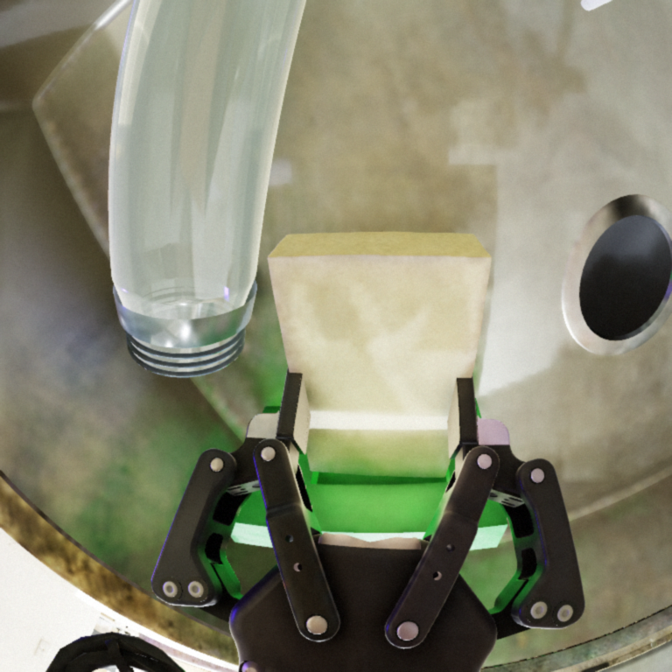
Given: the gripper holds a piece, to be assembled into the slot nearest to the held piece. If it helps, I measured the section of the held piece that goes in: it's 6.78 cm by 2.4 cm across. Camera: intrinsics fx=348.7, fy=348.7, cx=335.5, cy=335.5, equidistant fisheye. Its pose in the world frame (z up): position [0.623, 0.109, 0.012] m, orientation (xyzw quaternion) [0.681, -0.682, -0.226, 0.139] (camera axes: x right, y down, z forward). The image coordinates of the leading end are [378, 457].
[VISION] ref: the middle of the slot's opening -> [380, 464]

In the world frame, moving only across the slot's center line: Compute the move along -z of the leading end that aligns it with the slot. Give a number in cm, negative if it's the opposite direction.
0.0

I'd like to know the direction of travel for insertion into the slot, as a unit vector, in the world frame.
[-1.00, -0.10, 0.00]

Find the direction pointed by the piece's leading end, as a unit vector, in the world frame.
[-1.00, -0.03, -0.06]

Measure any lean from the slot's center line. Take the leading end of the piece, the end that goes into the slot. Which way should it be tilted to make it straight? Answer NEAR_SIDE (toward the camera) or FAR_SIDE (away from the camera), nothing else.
NEAR_SIDE

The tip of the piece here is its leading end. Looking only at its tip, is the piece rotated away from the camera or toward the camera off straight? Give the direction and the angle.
Away from the camera, 4°

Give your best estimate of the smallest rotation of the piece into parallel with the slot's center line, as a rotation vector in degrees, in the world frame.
[0, 4, 4]

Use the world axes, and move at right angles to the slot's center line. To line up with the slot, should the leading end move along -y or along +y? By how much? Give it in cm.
0.1 cm -y

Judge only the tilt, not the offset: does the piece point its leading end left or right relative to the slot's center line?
Left

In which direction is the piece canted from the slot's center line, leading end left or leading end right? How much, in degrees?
4 degrees left

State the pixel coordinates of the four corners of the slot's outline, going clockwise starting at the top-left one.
[318, 446], [445, 442], [450, 481], [310, 483]

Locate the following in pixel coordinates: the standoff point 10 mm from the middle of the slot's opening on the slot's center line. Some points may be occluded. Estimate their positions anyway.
[379, 452]

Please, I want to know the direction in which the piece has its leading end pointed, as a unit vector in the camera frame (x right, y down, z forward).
[0.07, 0.83, 0.55]

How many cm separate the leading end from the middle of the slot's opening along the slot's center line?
0.6 cm

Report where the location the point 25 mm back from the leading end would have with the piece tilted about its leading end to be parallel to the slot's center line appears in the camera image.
[375, 423]

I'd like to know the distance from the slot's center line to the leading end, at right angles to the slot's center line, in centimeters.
0.1
